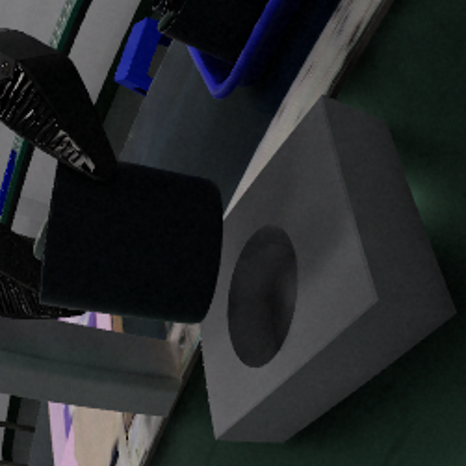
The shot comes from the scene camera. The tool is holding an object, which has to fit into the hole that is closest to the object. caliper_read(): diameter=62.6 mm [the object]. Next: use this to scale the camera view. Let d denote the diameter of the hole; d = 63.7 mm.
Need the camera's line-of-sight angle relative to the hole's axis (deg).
62 deg

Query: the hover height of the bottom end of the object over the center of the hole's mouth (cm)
2.60 cm

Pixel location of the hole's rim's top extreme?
[272, 224]

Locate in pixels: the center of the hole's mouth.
[259, 295]

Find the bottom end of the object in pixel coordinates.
[203, 252]

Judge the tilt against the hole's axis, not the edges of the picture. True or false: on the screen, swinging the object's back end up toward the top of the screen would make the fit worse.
False

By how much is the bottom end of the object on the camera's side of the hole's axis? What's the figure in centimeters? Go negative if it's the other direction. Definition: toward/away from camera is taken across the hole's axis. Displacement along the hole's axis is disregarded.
-0.88

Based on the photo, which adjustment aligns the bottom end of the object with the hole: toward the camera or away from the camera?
toward

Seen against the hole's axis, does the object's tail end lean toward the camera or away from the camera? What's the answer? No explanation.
away

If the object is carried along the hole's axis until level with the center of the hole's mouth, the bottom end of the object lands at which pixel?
[255, 264]

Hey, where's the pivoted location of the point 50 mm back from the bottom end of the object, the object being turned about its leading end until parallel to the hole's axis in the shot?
[95, 222]
